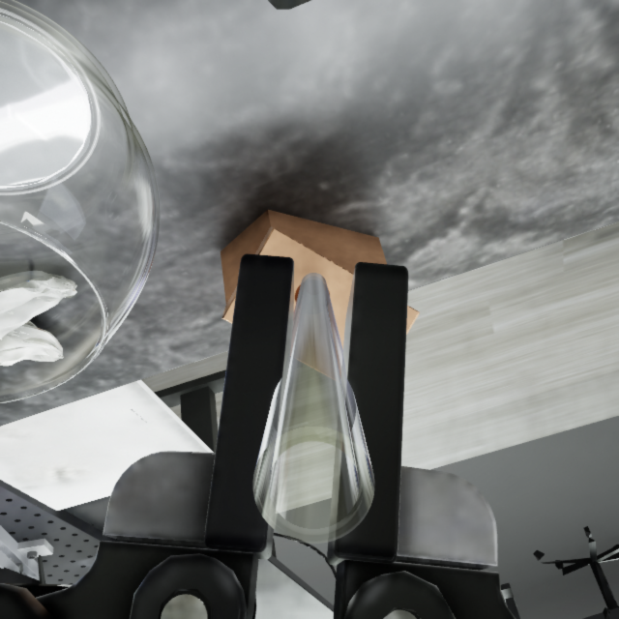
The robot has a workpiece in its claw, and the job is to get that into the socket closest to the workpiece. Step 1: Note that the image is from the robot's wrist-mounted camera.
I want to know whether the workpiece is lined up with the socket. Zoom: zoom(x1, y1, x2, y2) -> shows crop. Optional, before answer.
zoom(260, 230, 370, 340)
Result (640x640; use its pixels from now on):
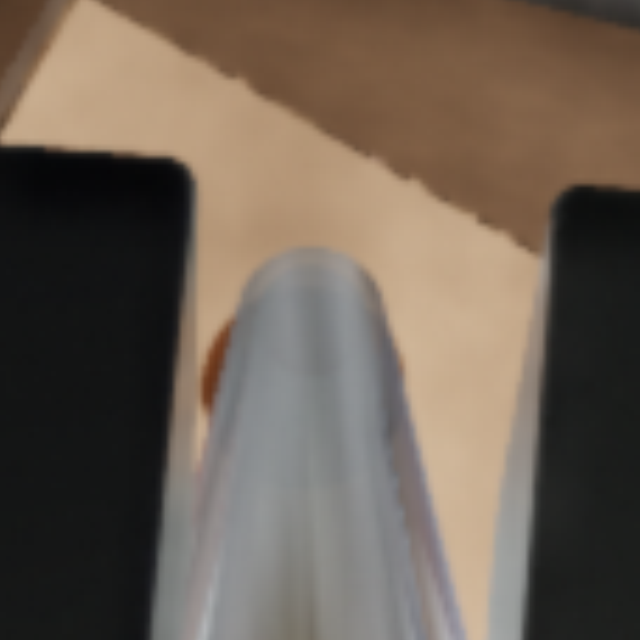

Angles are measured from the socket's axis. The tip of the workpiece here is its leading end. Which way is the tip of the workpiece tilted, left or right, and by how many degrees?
Right, 5 degrees

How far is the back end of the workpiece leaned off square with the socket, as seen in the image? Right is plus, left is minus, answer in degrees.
-5°

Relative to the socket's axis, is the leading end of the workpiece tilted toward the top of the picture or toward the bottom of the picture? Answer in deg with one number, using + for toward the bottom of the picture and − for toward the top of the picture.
1

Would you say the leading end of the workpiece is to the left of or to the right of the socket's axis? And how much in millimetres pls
0 mm

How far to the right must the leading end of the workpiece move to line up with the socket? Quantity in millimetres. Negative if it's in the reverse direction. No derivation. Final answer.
0

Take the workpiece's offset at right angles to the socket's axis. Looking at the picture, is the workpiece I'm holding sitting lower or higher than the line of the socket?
higher

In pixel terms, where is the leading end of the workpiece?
[311, 321]

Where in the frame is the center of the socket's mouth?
[304, 388]

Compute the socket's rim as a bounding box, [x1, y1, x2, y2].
[201, 286, 406, 490]

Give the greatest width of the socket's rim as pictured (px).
205 px

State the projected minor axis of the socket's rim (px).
202 px

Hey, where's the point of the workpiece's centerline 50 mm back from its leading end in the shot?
[311, 393]

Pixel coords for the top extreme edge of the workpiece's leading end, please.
[311, 246]

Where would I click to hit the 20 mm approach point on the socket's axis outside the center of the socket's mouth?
[331, 425]

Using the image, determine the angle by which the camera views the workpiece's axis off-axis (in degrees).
5 degrees

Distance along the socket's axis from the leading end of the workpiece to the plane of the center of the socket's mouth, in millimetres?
Unclear from nearly end-on: probably 0 to 19 mm. A side view would help.

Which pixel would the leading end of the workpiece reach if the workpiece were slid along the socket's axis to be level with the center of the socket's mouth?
[310, 320]
